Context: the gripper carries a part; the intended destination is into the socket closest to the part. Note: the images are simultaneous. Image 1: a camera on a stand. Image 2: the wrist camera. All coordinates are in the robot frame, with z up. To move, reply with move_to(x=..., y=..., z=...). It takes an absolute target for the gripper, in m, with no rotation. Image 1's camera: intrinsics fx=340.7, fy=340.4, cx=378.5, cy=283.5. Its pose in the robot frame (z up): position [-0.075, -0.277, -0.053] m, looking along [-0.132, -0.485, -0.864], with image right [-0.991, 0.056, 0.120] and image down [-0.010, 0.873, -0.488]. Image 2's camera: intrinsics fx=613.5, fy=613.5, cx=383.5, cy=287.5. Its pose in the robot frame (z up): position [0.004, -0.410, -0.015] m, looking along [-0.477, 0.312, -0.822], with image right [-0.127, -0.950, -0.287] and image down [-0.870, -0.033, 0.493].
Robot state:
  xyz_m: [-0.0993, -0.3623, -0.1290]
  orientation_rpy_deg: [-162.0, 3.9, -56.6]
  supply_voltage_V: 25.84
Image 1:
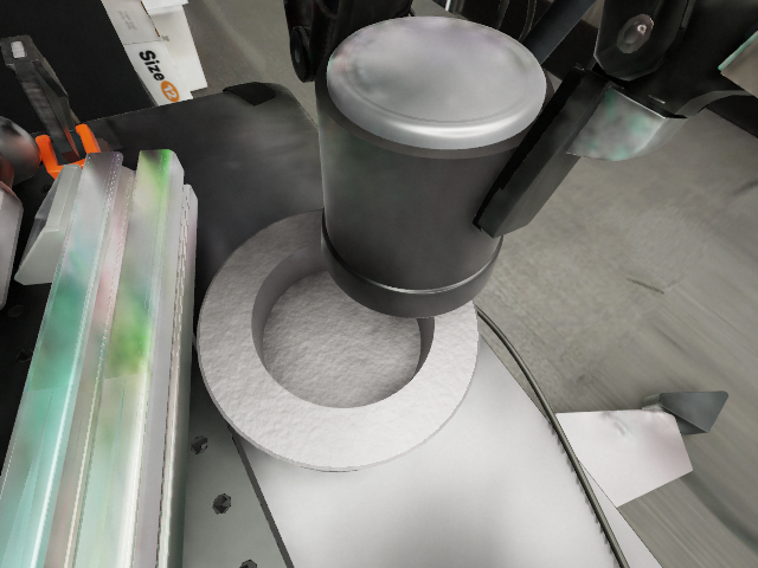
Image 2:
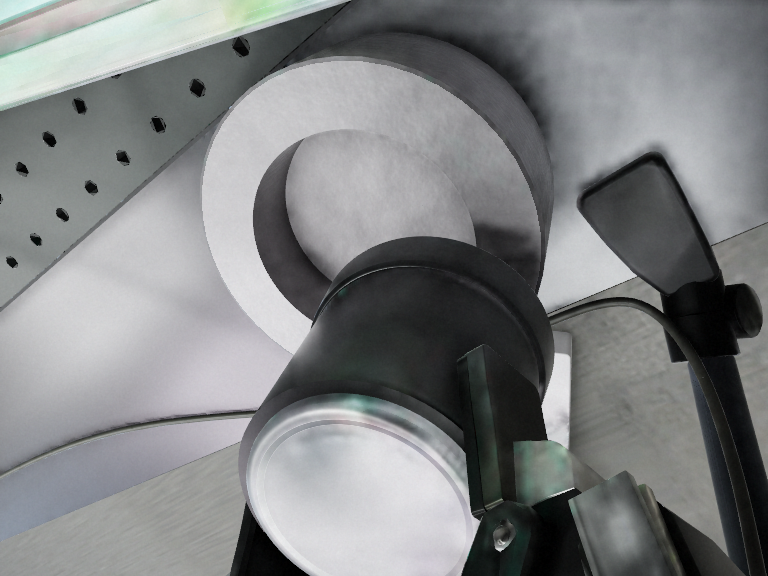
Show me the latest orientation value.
[-162.0, 3.9, -56.6]
